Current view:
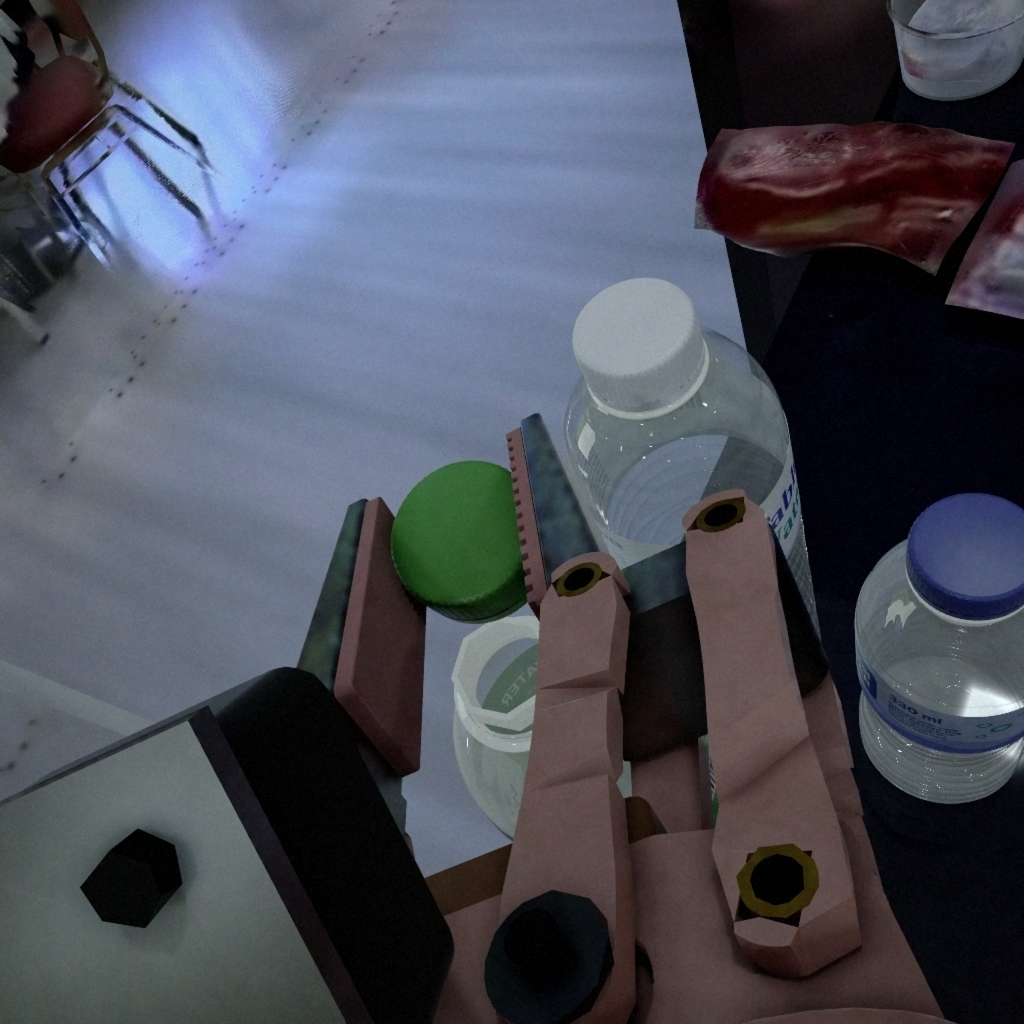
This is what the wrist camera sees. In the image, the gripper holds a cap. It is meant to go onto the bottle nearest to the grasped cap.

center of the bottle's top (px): [502, 666]
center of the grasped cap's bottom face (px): [482, 550]
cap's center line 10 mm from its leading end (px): [461, 532]
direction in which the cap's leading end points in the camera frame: [0.34, 0.36, 0.87]
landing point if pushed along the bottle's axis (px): [531, 607]
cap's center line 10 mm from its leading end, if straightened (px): [462, 526]

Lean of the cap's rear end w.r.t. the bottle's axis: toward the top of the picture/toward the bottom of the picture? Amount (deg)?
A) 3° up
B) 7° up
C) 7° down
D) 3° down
C

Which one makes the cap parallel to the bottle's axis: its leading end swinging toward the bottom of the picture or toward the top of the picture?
down

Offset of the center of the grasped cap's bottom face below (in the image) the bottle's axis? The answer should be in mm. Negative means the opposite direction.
-12.6

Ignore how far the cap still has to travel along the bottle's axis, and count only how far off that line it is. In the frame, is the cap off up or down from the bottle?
up

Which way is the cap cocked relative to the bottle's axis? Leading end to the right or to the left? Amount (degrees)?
0°
